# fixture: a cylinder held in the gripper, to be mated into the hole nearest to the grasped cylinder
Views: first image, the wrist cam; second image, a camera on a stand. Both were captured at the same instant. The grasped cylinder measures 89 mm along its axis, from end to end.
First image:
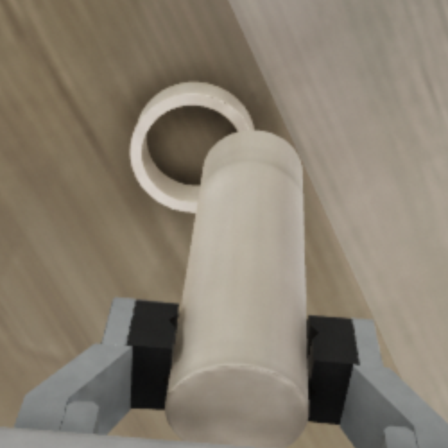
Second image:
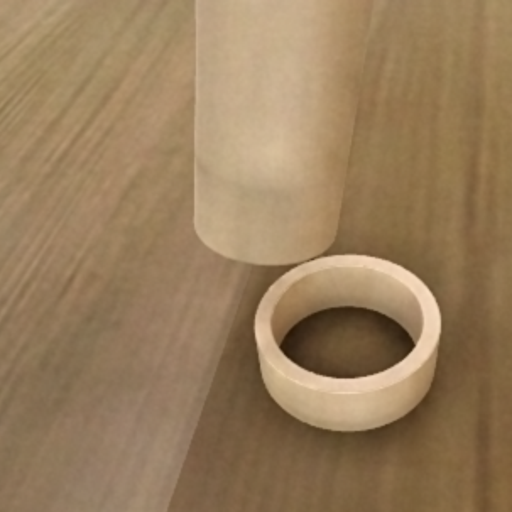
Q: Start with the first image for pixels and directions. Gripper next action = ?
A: Tilt the cylinder's tail end 12.2 degrees toward the viewer, pivoting on its leading end. Move the cylinder 18.7 mm to the left and 3.5 mm away from the viewer. Then slide it straight in.
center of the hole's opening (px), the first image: (193, 155)
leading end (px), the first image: (252, 171)
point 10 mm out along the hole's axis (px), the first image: (190, 166)
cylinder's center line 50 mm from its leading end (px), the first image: (246, 285)
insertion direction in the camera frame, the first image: [0.00, -0.38, 0.93]
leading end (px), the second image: (265, 227)
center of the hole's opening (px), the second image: (346, 317)
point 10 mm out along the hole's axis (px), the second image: (346, 285)
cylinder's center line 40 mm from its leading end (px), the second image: (279, 25)
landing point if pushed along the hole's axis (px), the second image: (273, 288)
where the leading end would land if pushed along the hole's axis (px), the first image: (252, 150)

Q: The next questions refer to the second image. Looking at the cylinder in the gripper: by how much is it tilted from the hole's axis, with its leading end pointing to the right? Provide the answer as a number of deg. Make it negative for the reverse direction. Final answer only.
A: -8.9
